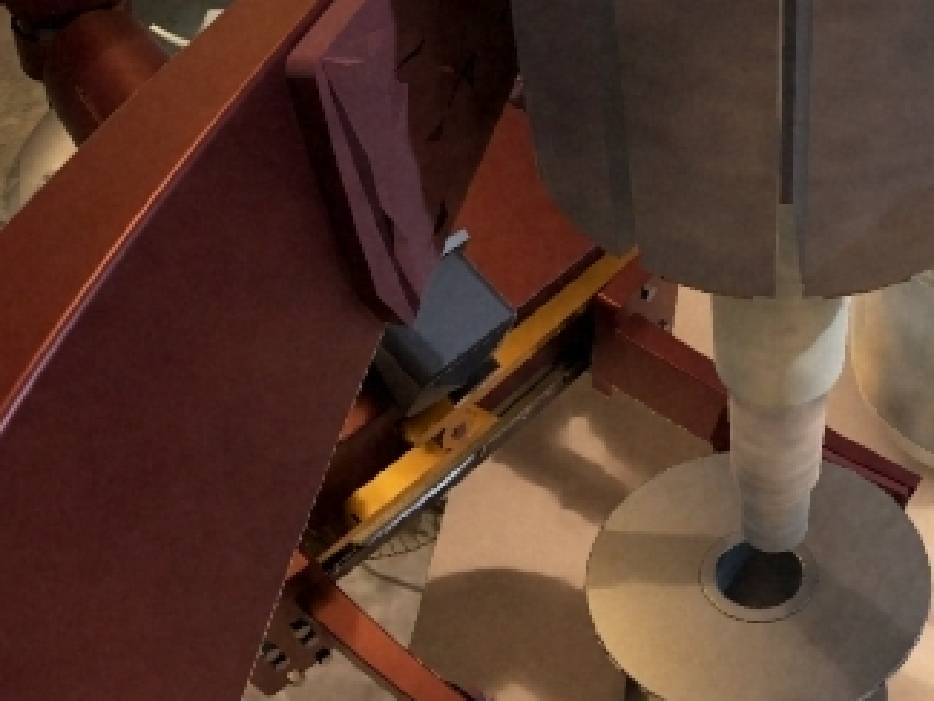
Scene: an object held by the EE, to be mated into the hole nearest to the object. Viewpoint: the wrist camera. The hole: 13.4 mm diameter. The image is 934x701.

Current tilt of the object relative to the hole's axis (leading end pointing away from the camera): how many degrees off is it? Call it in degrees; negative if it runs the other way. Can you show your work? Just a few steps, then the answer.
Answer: If it were straight, the object would be seen about 31° from end-on
It's seen about 27° from end-on
Its back end leans 31 - 27 = 4° toward the camera, so its leading end points away from the camera
Answer: 4
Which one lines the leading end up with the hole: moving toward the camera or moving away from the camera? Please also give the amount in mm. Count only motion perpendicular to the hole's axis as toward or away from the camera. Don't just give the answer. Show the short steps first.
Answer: Leading end at (774, 528), hole at (758, 573)
Gap along the axis ≈ 10.8 mm
Pushed straight in, it lands at (772, 559)
Its miss has a component of 13.9 px away from the camera
Scale that way ≈ 4.95 px/mm
Offset = 13.9 / 4.95 = 2.8 mm
Answer: Toward, 2.8 mm
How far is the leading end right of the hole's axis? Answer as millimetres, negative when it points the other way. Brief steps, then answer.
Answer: Leading end at (774, 528), hole at (758, 573)
Gap along the axis ≈ 10.8 mm
Pushed straight in, it lands at (772, 559)
Its miss has a component of 13.5 px right
Scale that way ≈ 6.29 px/mm
Offset = 13.5 / 6.29 = 2.1 mm
Answer: 2.1
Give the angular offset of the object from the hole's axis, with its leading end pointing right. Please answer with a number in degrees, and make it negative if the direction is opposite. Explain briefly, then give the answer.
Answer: Leading end at (774, 528)
50 mm back along its center line: (779, 330)
If it were straight, that would be at (782, 309)
The difference has a component of 2.3 px left
At about 8.8 px/mm, that's 2.3 / 8.8 = 0.3 mm
Its back end leans asin(0.3 / 50) = 0° that way
Answer: 0
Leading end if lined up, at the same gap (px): (759, 542)
